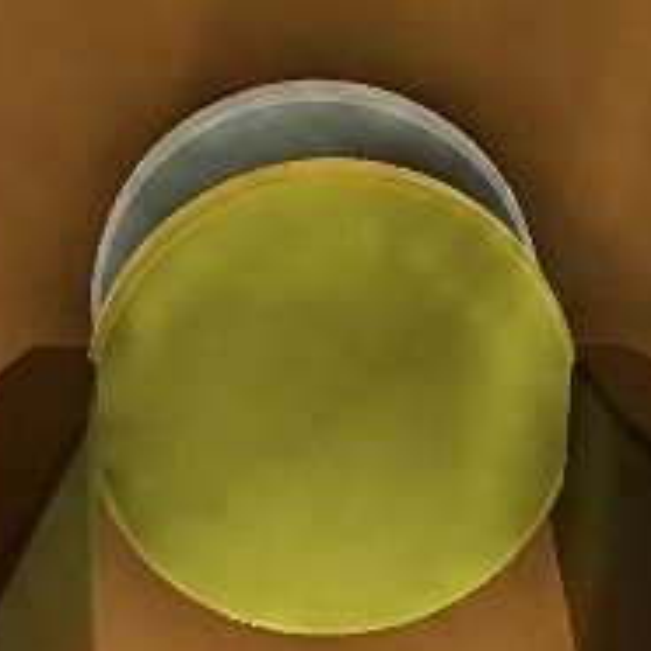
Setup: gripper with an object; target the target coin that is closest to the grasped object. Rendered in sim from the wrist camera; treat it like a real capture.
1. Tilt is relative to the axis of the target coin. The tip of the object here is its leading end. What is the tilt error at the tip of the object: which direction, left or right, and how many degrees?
Left, 4°

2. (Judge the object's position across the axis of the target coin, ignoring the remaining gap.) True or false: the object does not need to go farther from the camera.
True

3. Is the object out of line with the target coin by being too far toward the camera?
No

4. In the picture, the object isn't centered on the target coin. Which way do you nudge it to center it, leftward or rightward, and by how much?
Leftward, 0.7 mm

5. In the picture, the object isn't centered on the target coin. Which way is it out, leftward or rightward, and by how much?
Rightward, 0.7 mm
